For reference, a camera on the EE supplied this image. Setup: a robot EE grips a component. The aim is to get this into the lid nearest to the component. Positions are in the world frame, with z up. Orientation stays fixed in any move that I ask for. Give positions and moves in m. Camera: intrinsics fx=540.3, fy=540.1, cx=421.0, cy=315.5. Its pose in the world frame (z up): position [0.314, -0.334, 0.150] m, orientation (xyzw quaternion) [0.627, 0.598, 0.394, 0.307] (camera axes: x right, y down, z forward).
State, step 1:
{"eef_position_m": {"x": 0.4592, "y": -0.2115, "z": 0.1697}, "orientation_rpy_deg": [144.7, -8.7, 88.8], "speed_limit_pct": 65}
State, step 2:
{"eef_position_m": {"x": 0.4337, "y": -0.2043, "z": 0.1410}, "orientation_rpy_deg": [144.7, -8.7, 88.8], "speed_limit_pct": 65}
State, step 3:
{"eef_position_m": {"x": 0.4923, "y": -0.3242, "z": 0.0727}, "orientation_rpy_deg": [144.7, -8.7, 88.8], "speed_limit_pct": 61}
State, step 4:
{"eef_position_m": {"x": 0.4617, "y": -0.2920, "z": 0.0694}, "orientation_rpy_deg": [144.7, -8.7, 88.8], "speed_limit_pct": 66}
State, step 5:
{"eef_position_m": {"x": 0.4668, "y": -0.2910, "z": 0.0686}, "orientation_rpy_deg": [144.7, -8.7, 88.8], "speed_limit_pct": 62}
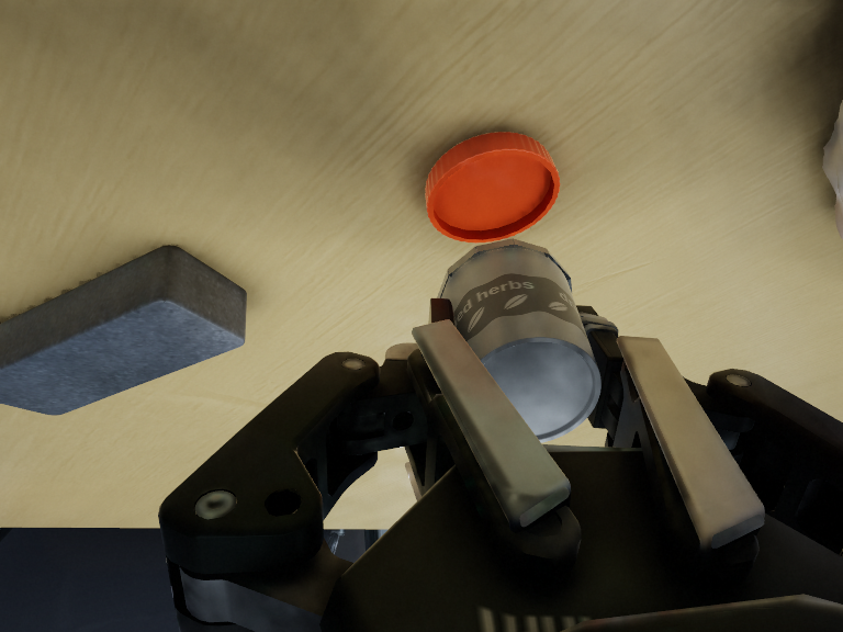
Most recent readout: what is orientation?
[144.7, -8.7, 88.8]
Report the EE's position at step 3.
{"x": 0.4923, "y": -0.3242, "z": 0.0727}
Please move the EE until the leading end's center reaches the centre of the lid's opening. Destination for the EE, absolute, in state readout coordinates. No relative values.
{"x": 0.4680, "y": -0.2853, "z": 0.0229}
